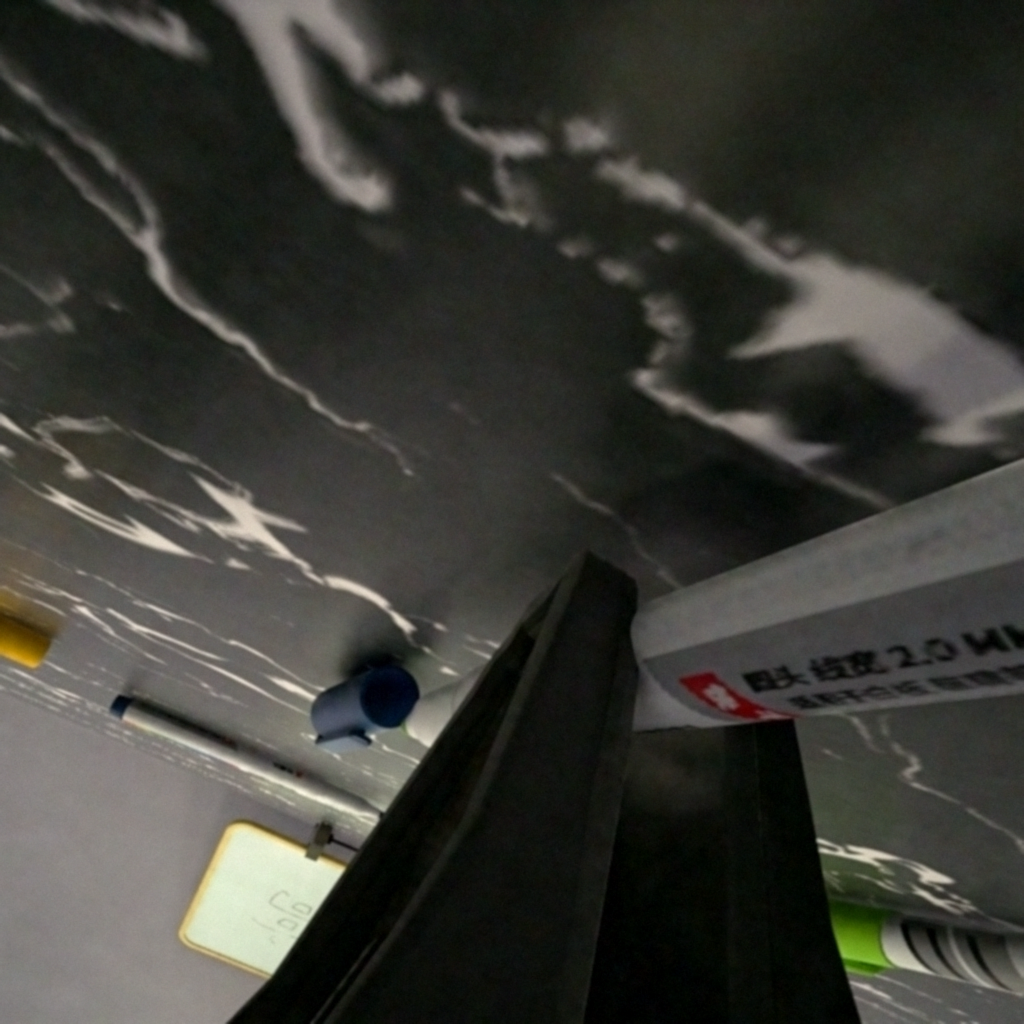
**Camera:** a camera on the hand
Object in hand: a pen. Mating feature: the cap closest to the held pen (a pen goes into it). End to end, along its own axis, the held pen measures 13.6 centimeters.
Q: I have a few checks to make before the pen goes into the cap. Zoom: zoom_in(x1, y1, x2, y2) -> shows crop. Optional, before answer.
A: zoom_in(290, 610, 510, 830)
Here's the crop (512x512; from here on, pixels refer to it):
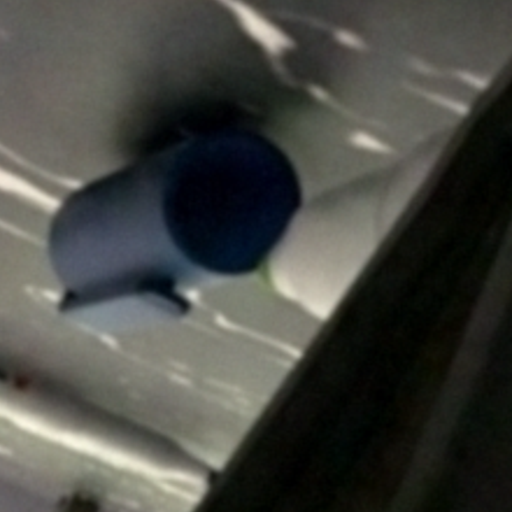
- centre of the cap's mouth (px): (234, 201)
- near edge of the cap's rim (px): (173, 217)
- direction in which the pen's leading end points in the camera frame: [-0.39, 0.29, 0.87]
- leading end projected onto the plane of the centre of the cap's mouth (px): (208, 286)
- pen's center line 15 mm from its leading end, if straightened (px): (339, 258)
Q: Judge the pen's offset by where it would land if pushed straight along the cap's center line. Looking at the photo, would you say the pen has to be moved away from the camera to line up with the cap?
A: Yes
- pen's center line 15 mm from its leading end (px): (337, 257)
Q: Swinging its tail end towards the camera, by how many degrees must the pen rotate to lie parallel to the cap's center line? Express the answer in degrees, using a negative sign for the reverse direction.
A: -1
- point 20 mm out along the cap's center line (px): (319, 172)
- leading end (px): (266, 274)
